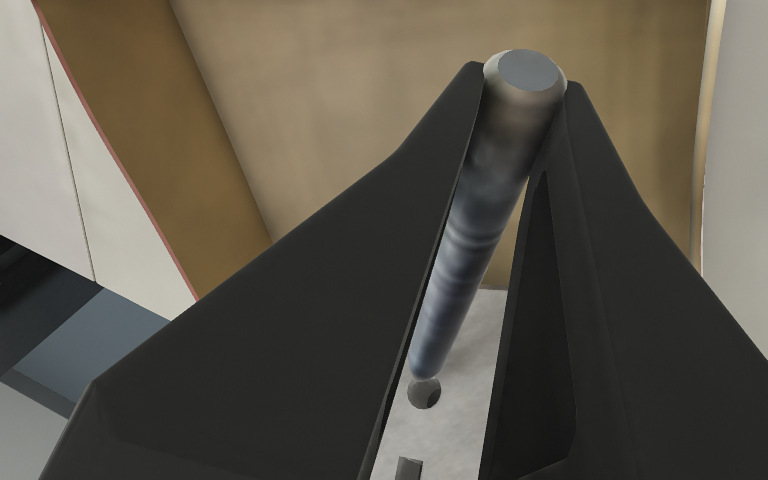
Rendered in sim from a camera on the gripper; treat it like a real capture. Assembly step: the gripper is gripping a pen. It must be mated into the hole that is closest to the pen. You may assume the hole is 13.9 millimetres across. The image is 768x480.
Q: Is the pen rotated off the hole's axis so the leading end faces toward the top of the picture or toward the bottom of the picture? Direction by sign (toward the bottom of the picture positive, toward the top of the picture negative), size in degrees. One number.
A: 1

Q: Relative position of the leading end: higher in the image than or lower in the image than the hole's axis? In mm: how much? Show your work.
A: Leading end at (420, 373), hole at (424, 391)
Gap along the axis ≈ 8.6 mm
Pushed straight in, it lands at (428, 379)
Its miss has a component of 10.9 px toward the top of the picture
Scale that way ≈ 2.55 px/mm
Offset = 10.9 / 2.55 = 4.3 mm
Answer: Higher, 4.3 mm

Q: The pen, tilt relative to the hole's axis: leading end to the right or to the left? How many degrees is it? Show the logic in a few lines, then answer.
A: Leading end at (420, 373)
50 mm back along its center line: (438, 322)
If it were straight, that would be at (365, 330)
The difference has a component of 68.1 px to the right
At about 3.08 px/mm, that's 68.1 / 3.08 = 22.1 mm
Its back end leans asin(22.1 / 50) = 26° that way, so its leading end points to the left
Answer: Left, 26°
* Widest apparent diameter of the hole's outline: 37 px
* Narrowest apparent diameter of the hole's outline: 33 px
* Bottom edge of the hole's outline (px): (424, 409)
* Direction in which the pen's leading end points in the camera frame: [-0.05, 0.52, 0.86]
